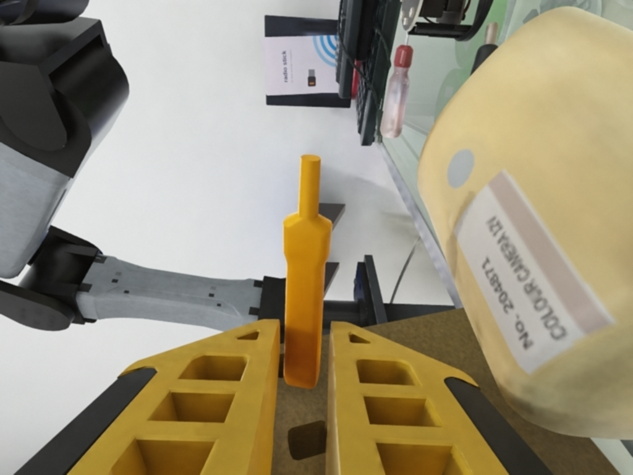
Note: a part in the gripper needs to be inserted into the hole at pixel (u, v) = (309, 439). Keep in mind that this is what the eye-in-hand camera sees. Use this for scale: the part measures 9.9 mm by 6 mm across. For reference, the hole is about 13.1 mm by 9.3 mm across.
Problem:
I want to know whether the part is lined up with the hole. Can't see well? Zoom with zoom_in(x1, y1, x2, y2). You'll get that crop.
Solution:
zoom_in(170, 215, 430, 475)
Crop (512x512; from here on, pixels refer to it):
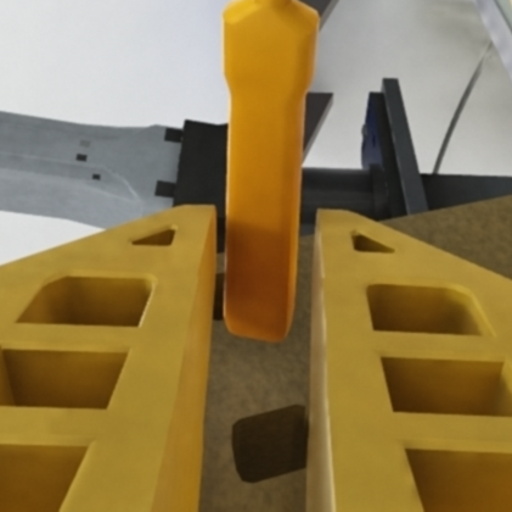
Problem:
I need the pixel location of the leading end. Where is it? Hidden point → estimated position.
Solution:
(258, 323)
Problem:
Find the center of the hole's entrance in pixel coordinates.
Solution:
(275, 442)
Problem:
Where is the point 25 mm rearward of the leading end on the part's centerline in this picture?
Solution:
(262, 212)
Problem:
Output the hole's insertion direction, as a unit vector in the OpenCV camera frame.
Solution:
[-0.05, 0.80, 0.60]
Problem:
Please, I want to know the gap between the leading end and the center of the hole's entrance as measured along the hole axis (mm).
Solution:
16.5
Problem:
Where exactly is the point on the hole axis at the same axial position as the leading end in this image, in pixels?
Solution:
(279, 388)
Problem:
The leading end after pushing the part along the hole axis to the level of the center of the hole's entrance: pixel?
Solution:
(256, 379)
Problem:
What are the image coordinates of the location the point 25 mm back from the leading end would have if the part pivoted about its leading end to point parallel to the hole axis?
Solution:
(262, 213)
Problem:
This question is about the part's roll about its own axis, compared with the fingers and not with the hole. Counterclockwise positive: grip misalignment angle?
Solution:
-8°
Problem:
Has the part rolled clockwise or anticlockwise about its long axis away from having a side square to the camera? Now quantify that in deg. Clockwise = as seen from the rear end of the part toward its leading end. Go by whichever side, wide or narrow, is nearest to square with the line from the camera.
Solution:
9° clockwise
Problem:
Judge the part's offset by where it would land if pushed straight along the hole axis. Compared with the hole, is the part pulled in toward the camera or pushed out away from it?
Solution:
Pushed out
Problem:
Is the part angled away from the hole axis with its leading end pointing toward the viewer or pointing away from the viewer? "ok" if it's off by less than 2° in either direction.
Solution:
ok
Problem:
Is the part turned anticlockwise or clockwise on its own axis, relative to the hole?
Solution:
Clockwise
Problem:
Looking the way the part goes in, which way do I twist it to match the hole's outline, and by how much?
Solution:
Counterclockwise, 25°
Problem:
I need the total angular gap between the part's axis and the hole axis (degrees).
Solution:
1
